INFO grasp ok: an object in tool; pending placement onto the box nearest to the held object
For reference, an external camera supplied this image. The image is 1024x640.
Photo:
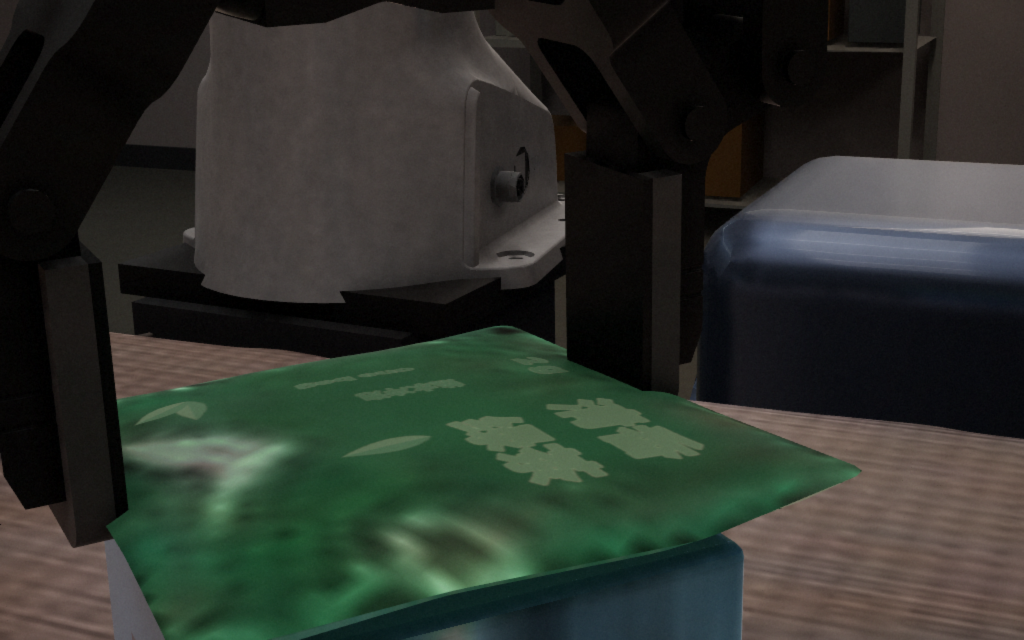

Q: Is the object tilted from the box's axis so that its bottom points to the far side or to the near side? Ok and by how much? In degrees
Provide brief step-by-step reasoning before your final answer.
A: If it were straight, the object would be seen about 68° from end-on
It's seen about 70° from end-on
Its top leans 70 - 68 = 2° to the far side, so its bottom points to the near side
Answer: near side, 2°
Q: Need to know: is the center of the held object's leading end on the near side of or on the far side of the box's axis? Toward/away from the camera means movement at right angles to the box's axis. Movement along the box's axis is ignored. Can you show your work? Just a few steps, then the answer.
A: Bottom at [405, 466], box at [390, 490]
Gap along the axis ≈ 5.2 mm
Pushed straight on, it lands at [407, 501]
Its miss has a component of 12.2 px to the near side
Scale that way ≈ 2.73 px/mm
Offset = 12.2 / 2.73 = 4.5 mm
Answer: near side
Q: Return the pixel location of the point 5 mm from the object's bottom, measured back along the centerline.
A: [403, 433]
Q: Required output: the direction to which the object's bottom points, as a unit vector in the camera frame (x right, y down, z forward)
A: [0.05, 0.97, 0.25]
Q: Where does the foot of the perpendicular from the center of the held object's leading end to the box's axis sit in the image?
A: [388, 456]
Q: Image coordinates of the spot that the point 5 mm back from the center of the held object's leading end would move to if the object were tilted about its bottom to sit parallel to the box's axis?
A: [404, 433]
